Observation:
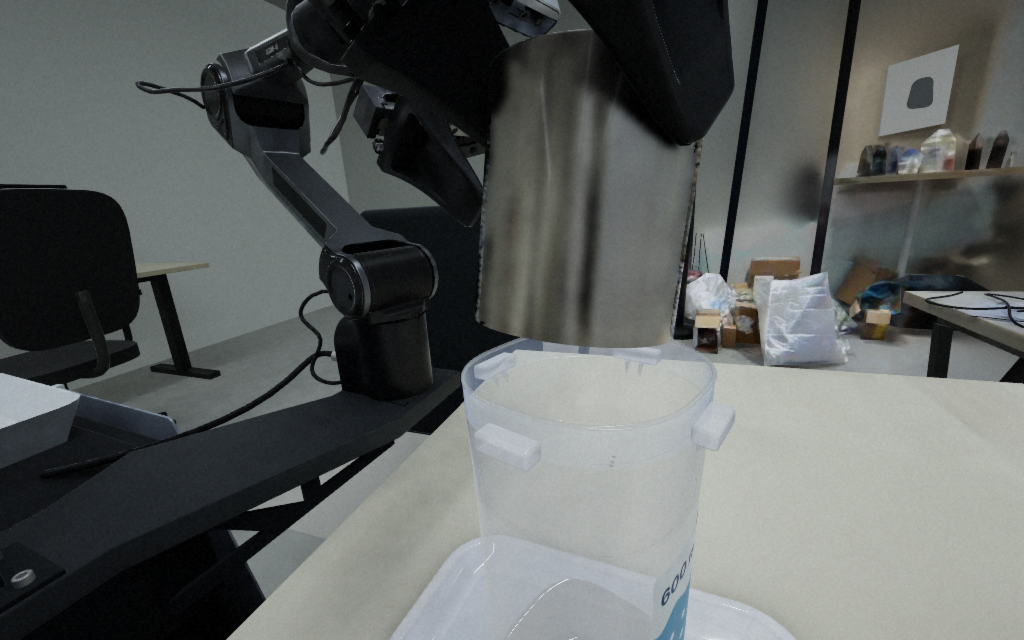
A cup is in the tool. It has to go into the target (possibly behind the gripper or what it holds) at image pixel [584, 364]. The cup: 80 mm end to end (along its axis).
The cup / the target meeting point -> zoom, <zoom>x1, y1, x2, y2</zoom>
<zoom>330, 0, 820, 490</zoom>
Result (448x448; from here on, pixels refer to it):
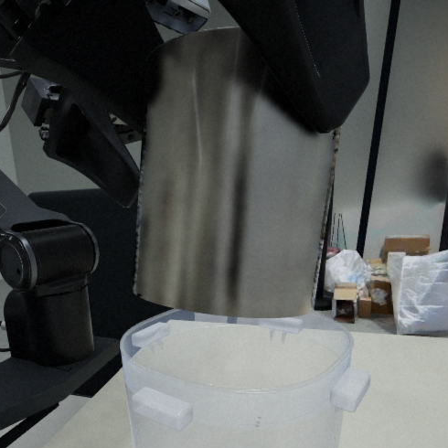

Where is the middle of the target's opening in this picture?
(232, 333)

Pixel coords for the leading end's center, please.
(220, 294)

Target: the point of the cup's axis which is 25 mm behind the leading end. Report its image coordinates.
(227, 230)

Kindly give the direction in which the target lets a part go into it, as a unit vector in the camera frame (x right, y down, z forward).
[0.05, 0.96, 0.27]

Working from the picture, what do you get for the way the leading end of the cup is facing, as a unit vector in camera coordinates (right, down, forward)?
[-0.08, 0.98, 0.19]

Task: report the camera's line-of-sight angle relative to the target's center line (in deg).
68.3

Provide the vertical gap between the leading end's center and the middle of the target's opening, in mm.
11

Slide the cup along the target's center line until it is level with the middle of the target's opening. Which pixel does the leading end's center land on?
(220, 321)

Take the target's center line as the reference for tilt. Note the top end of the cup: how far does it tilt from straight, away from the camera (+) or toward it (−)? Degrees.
5.7°

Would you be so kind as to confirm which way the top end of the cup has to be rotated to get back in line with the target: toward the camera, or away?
Toward

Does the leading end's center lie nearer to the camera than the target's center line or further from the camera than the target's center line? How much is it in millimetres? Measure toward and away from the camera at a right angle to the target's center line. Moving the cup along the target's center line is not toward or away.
13 mm further

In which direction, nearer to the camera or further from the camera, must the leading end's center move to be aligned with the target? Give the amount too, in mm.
13 mm nearer

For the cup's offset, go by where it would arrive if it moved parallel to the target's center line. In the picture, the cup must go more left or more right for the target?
More right

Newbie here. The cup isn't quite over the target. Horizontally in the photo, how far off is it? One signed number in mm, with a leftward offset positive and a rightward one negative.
+4 mm

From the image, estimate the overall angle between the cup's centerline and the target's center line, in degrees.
8.9
